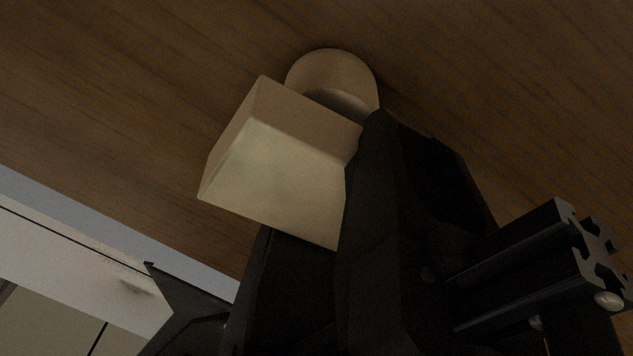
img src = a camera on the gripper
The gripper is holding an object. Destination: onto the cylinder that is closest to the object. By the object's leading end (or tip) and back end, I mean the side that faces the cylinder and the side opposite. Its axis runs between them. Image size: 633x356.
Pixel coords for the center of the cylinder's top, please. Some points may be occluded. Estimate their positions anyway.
[327, 140]
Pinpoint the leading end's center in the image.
[342, 169]
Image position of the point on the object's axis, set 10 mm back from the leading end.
[341, 200]
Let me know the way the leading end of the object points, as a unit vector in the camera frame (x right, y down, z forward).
[0.07, -0.76, 0.65]
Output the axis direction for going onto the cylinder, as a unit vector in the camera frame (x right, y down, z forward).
[0.06, -0.59, 0.81]
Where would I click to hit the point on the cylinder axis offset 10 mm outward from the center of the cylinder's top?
[326, 162]
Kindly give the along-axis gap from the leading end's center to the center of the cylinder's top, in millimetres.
7.3 mm
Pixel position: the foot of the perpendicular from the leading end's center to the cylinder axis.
[326, 156]
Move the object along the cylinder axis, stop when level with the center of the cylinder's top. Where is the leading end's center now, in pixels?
[342, 153]
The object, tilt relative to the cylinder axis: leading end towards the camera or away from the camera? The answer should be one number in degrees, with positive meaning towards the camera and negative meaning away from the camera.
13
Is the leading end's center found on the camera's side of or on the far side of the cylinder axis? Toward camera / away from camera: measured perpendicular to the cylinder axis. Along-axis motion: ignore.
Far side
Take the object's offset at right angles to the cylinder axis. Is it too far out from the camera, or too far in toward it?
Too far out from the camera, 3.8 mm.
